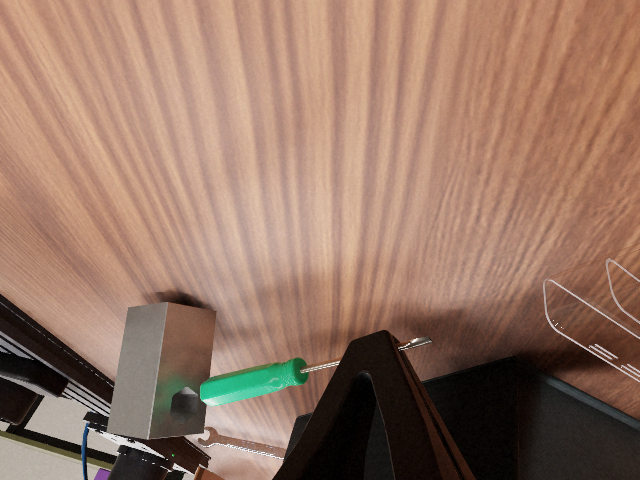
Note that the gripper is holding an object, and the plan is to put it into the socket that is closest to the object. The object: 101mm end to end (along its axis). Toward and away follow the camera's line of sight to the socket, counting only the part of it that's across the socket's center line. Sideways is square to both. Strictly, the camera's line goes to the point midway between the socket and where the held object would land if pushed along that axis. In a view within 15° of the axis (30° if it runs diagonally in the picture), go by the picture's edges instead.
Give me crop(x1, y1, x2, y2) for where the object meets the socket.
crop(130, 290, 270, 430)
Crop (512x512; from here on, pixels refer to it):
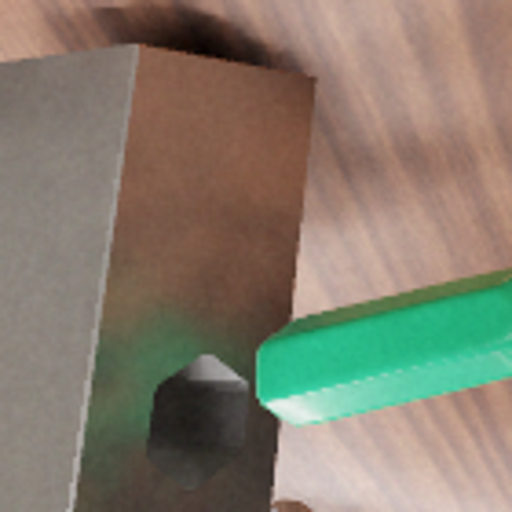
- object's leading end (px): (282, 375)
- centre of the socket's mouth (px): (199, 421)
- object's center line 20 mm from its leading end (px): (404, 347)
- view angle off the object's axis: 39°
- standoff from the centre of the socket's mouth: 6 mm
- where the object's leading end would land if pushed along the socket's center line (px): (251, 374)
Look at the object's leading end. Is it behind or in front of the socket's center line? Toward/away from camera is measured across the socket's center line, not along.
behind
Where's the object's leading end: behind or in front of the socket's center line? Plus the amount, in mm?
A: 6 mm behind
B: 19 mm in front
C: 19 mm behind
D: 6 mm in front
A
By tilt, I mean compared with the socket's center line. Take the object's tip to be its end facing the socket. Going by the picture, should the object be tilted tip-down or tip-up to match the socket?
tip-up
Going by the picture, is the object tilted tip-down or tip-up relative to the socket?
tip-down
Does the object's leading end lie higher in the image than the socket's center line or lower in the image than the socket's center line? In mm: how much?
higher, 5 mm
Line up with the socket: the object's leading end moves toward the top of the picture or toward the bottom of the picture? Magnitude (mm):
down, 5 mm
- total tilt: 11°
